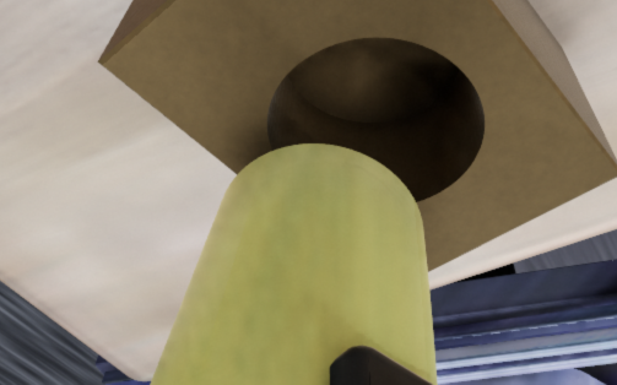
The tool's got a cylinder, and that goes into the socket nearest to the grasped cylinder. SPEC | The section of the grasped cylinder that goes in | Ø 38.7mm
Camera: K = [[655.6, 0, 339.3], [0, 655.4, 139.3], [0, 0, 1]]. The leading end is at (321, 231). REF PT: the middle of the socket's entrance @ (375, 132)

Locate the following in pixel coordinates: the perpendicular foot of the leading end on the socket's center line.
(378, 184)
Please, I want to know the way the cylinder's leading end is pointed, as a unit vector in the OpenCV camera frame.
[0.05, -0.48, 0.88]
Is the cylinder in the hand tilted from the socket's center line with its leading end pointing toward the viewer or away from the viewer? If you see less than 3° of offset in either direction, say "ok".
Away
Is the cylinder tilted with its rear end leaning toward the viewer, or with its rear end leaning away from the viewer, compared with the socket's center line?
Toward
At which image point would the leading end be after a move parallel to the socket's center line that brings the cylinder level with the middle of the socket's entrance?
(323, 178)
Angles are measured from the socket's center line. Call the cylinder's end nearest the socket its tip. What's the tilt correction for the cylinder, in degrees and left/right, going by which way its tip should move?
2° left
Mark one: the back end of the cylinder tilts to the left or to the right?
left
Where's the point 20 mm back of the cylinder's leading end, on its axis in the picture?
(312, 306)
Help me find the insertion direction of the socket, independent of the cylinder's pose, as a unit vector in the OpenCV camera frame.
[0.01, -0.62, 0.78]
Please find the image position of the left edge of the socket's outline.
(267, 131)
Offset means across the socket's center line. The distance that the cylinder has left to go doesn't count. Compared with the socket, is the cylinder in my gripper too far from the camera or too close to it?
It's too far from the camera.
